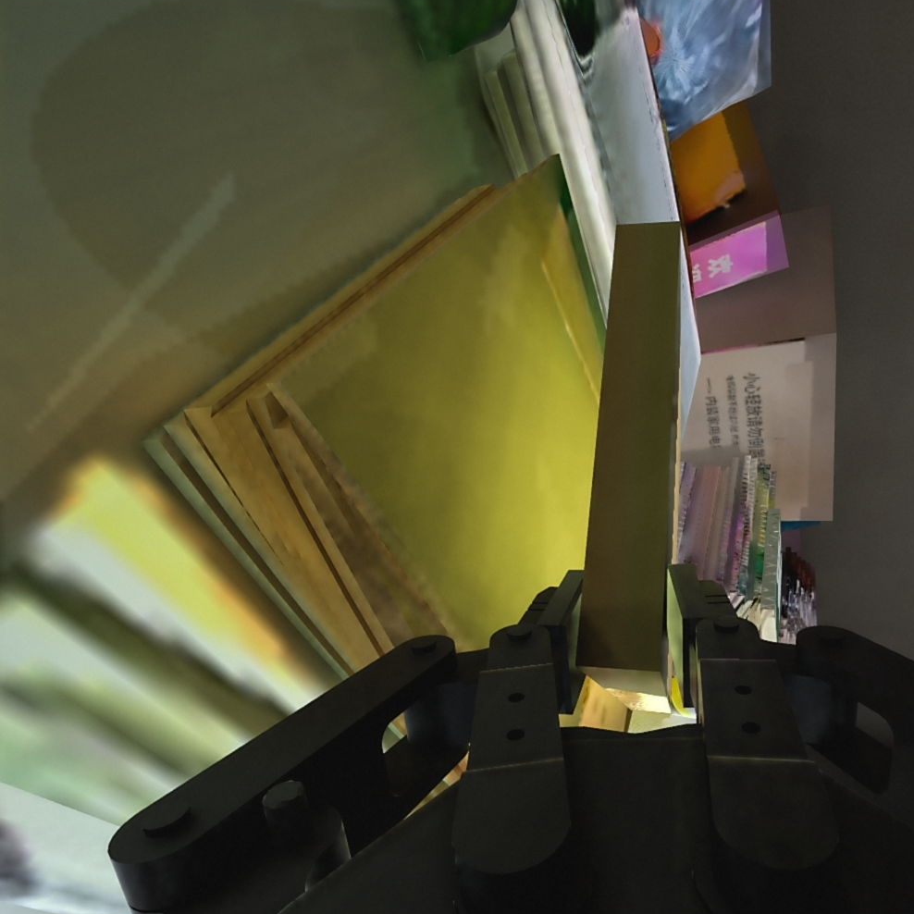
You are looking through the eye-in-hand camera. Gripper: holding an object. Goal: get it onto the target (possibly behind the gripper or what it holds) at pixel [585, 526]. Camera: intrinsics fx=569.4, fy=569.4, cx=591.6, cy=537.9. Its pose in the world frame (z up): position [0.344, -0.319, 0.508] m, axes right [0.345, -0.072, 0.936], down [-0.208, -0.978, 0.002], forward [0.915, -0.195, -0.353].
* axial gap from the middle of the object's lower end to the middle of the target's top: 21.6 mm
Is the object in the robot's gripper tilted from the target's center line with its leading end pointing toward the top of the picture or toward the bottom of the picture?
up
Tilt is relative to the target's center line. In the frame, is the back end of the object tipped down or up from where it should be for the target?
down
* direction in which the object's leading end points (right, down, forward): [-0.99, -0.03, 0.16]
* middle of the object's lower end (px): [625, 522]
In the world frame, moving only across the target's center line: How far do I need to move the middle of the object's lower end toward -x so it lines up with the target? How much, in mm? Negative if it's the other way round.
-10.8
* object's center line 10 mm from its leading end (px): [651, 523]
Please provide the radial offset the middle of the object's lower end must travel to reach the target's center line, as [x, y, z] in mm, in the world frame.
[10.8, -3.5, 0.0]
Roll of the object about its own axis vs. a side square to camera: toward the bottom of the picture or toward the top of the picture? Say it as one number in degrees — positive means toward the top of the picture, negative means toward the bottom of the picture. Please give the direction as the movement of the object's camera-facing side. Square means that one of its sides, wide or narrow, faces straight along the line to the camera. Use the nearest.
21
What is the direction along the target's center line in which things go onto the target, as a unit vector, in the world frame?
[0.00, 0.00, -1.00]
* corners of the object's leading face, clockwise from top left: [616, 216], [646, 463], [631, 709], [574, 673]
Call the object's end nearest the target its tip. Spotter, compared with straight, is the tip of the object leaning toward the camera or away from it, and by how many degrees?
Toward the camera, 11°
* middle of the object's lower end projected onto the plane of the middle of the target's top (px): [574, 523]
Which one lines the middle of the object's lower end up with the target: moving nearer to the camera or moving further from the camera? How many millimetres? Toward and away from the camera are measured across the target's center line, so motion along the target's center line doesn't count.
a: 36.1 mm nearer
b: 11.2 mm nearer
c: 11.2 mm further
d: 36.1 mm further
c
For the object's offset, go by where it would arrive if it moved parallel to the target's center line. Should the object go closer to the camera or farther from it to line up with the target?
Farther
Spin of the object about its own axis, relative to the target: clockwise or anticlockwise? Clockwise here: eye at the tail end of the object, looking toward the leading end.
anticlockwise
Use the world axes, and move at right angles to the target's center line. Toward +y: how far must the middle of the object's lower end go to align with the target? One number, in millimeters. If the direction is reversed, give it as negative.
-3.5
